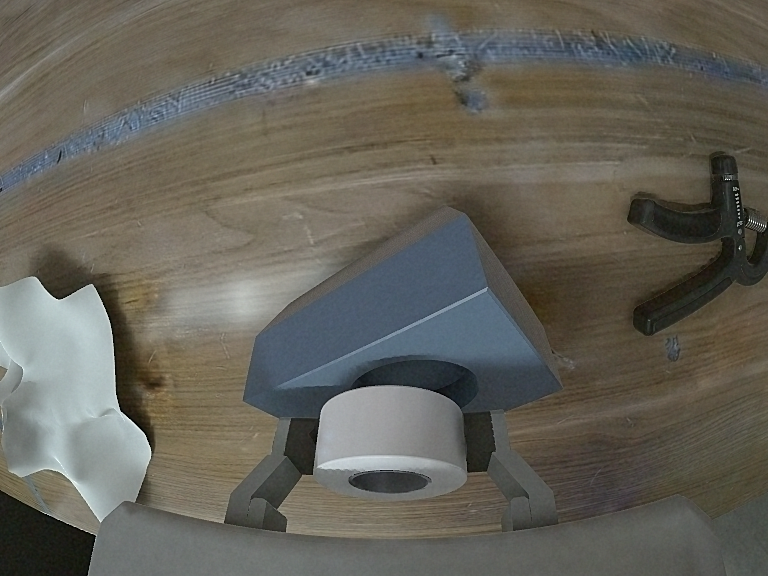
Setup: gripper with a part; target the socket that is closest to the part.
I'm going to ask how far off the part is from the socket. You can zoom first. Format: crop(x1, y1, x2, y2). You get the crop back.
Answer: crop(210, 206, 580, 576)
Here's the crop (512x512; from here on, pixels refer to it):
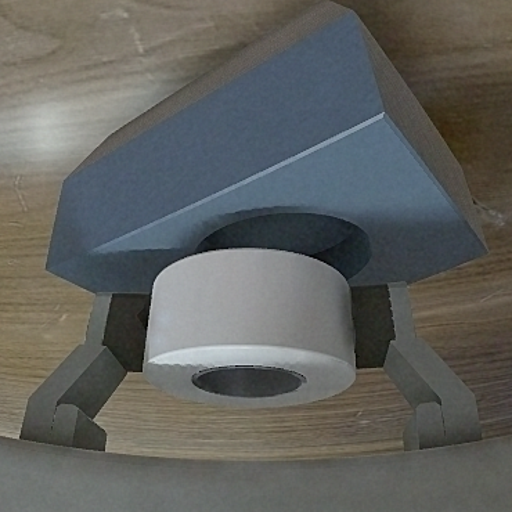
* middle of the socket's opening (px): (283, 261)
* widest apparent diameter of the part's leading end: 195 px
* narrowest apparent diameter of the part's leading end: 86 px
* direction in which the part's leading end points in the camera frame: [0.03, -0.70, 0.71]
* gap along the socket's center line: 14.7 mm
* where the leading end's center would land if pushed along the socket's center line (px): (249, 250)

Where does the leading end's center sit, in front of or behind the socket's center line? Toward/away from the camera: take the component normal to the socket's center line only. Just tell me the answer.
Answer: in front

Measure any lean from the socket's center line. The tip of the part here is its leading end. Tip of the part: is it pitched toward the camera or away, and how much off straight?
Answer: Away, 2.0°

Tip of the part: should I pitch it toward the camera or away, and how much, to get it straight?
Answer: Toward, 2.0°

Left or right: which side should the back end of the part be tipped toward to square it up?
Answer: Right

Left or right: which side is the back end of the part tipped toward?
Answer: Left
